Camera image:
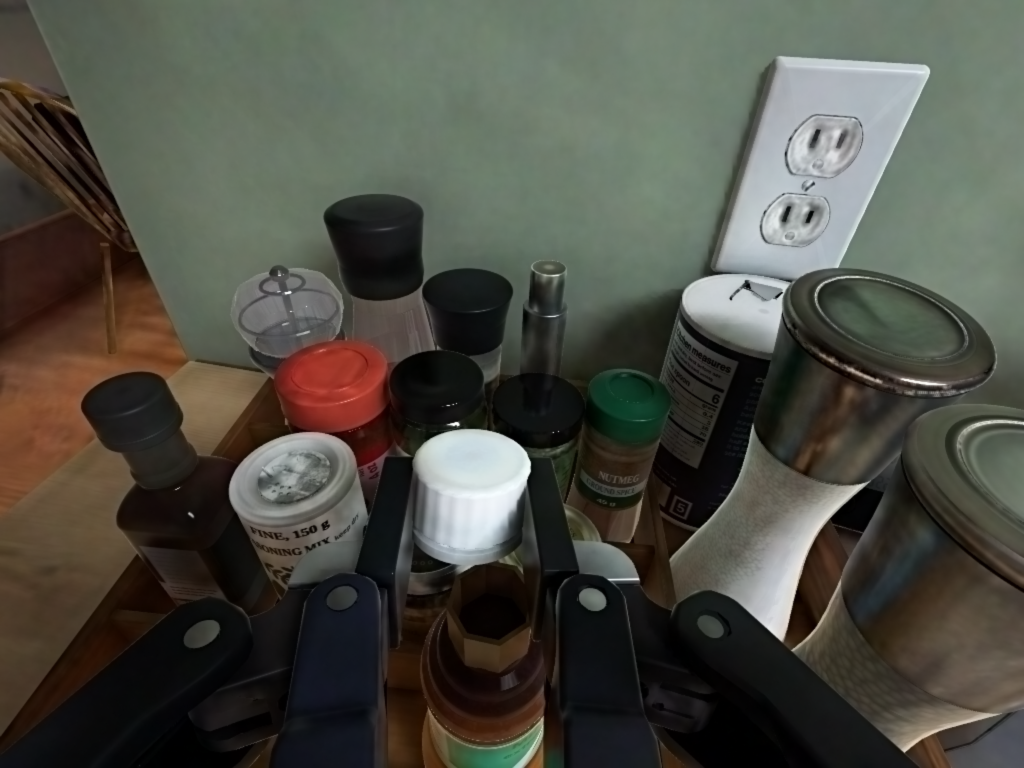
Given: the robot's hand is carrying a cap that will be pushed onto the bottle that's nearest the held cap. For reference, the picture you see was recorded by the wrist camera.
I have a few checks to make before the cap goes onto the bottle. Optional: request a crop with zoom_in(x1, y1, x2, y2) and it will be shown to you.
zoom_in(300, 400, 630, 730)
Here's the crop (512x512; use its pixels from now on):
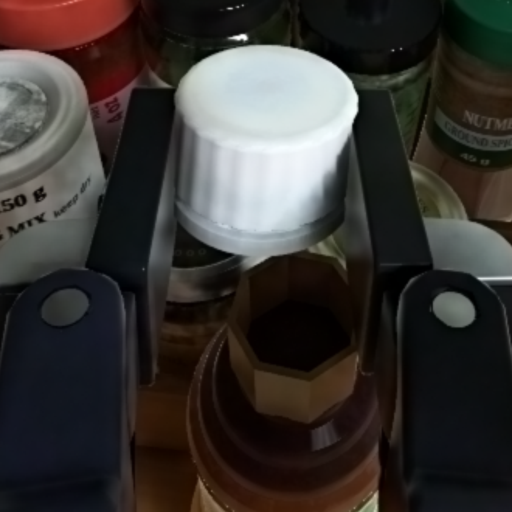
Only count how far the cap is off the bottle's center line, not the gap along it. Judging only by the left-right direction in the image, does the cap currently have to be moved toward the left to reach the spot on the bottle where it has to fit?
No
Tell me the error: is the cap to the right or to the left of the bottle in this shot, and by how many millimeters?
To the left, 5.8 millimeters
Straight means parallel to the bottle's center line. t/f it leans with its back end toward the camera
false
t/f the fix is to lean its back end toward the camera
true
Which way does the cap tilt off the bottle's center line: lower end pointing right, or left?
left
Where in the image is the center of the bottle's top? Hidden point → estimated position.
(297,309)
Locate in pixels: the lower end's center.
(262,187)
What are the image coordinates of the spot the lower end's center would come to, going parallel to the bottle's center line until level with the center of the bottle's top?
(264,271)
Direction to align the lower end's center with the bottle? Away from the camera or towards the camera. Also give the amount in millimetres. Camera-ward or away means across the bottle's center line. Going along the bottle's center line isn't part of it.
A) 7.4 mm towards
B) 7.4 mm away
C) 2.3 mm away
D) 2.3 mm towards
A
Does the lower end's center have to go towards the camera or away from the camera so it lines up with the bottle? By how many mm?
7.4 mm towards
